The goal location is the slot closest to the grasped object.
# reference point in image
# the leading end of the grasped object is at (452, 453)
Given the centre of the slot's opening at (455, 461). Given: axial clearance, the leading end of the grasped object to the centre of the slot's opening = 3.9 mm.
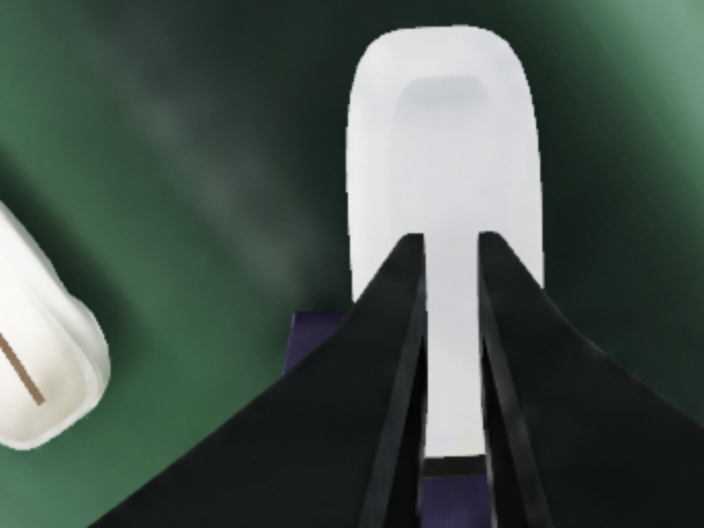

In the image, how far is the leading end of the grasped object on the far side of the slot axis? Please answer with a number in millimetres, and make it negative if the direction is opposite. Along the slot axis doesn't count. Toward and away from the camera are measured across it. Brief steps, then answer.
Leading end at (452, 453), slot at (455, 461)
Gap along the axis ≈ 3.9 mm
Pushed straight in, it lands at (452, 471)
Its miss has a component of 10.0 px to the near side
Scale that way ≈ 3.33 px/mm
Offset = 10.0 / 3.33 = 3.0 mm
Answer: -3.0
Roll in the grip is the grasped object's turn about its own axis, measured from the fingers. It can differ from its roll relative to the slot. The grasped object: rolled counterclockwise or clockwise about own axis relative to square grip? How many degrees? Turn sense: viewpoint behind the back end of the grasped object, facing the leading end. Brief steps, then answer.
Across its leading end, its midline runs from (398, 454) to (506, 450)
Square in the fingers, that would run from (398, 454) to (506, 451)
So it's rolled about 1° counterclockwise
Answer: Counterclockwise, 1°
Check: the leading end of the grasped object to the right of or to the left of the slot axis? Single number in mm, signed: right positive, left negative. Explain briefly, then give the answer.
Leading end at (452, 453), slot at (455, 461)
Gap along the axis ≈ 3.9 mm
Pushed straight in, it lands at (452, 471)
Its miss has a component of 2.9 px left
Scale that way ≈ 6.05 px/mm
Offset = 2.9 / 6.05 = 0.5 mm
Answer: -0.5
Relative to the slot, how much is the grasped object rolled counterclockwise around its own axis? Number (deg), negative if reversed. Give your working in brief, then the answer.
Across its leading end, its midline runs from (398, 454) to (506, 450)
Matched to the slot, that would run from (398, 456) to (505, 448)
So it's rolled about 5° clockwise
Answer: -5
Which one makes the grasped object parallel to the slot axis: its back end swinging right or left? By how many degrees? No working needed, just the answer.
Right, 1°
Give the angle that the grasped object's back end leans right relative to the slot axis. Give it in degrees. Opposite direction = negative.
-1
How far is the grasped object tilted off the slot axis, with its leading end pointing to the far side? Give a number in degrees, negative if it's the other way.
-4
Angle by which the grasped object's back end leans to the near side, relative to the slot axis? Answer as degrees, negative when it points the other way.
-4
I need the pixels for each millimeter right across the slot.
6.0
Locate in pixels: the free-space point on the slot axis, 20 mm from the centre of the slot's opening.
(454, 361)
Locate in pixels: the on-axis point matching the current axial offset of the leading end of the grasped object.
(455, 443)
